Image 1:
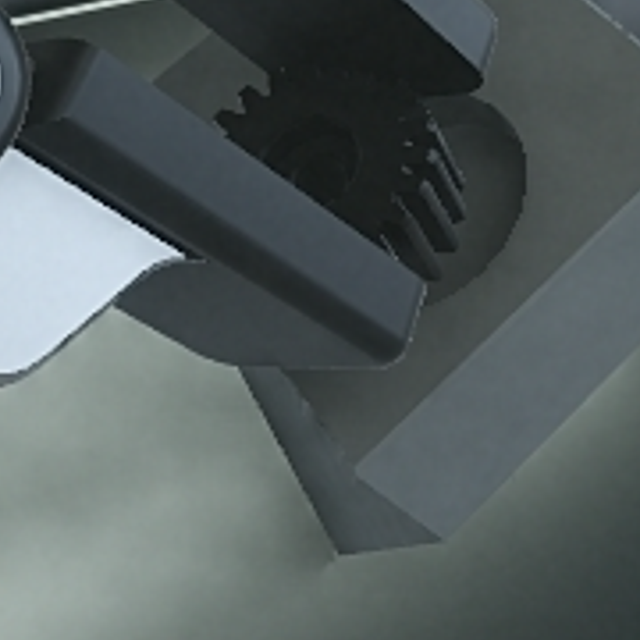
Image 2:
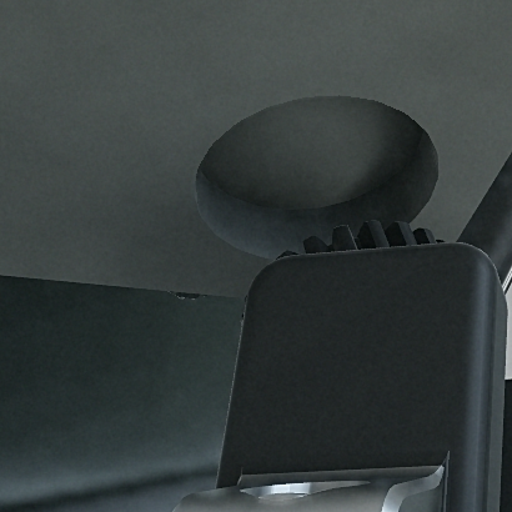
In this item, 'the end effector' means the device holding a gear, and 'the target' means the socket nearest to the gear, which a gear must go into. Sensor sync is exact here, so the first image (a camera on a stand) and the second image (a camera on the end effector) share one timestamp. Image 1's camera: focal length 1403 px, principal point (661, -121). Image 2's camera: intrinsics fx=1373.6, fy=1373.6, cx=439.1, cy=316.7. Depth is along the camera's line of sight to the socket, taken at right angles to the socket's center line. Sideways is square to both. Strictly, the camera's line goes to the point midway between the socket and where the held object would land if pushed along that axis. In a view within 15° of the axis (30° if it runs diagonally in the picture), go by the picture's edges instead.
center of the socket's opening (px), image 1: (411, 196)
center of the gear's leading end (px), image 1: (349, 224)
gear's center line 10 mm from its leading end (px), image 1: (314, 173)
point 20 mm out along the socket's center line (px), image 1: (323, 92)
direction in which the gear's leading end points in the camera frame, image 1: [0.12, 0.62, 0.77]
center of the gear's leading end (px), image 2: (349, 295)
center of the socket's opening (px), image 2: (318, 184)
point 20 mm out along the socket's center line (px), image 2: (348, 353)
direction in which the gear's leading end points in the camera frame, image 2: [-0.31, -0.75, 0.58]
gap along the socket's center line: 8.7 mm
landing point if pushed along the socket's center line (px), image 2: (337, 227)
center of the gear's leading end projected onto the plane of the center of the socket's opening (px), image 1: (387, 265)
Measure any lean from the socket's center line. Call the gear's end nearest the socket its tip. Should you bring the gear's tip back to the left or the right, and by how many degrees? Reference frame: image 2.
The right, 7°
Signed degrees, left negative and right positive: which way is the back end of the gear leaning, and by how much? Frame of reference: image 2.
+7°
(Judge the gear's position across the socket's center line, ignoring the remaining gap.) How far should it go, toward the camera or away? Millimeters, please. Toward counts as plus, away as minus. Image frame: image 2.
+7.0 mm
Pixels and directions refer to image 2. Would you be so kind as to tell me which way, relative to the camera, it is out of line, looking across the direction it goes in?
Away from the camera
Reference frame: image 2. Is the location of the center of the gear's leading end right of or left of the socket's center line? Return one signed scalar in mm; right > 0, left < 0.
1.1
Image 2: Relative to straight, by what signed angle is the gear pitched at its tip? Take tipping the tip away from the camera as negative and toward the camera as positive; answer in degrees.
-2°
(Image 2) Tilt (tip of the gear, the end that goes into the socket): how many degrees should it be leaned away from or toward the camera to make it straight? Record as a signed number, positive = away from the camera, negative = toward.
-2°
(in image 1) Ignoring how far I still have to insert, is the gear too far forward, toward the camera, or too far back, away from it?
It's too far forward.
